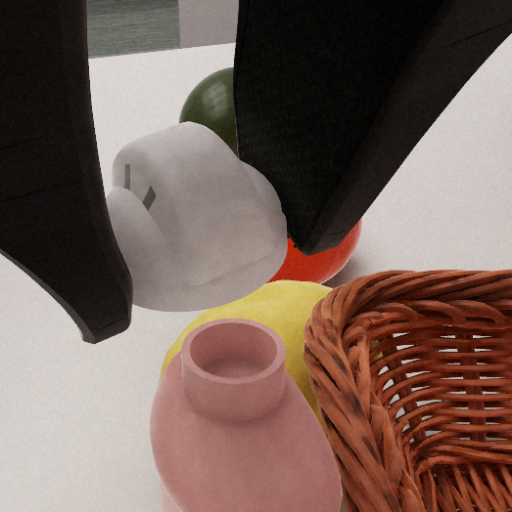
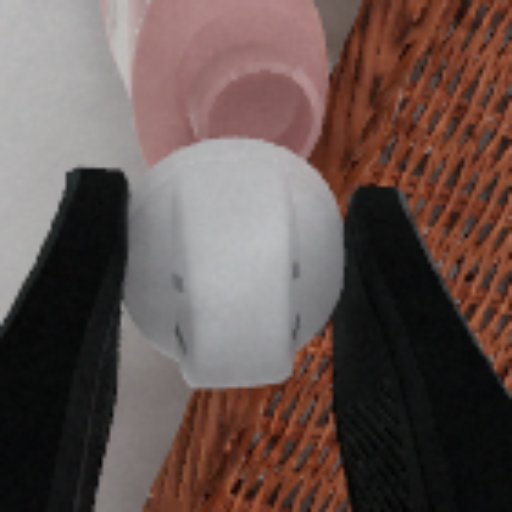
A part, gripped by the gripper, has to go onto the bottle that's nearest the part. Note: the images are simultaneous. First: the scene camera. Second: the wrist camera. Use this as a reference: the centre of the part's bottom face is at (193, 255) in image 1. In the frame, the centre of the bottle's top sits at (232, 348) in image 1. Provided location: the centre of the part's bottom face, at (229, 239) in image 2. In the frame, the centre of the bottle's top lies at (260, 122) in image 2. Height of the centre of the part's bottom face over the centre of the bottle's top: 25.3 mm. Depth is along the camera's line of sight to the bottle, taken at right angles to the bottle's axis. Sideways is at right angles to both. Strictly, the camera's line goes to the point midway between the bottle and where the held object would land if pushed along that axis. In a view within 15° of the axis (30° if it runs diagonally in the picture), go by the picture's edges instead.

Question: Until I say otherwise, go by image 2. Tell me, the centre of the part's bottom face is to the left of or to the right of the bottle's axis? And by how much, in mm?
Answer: 10 mm left
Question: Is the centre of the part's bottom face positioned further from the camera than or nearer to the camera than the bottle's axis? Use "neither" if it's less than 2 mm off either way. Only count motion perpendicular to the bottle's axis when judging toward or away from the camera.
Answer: neither
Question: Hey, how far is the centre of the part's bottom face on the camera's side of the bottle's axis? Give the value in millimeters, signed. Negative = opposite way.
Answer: -1
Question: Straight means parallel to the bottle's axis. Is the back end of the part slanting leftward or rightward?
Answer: It slants leftward.
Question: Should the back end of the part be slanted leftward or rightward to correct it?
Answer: It should be slanted rightward.
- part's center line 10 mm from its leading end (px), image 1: (184, 198)
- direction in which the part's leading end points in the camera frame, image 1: [0.16, 0.74, 0.65]
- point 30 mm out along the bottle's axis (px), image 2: (312, 216)
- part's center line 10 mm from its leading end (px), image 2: (235, 283)
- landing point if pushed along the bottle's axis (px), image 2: (197, 156)
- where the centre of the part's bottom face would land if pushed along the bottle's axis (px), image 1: (198, 379)
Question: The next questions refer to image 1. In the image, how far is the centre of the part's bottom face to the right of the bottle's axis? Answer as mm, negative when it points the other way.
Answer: -6
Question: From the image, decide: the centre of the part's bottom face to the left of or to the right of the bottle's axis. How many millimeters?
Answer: 6 mm left
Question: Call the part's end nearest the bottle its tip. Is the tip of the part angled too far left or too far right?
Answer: Too far right
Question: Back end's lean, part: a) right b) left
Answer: b
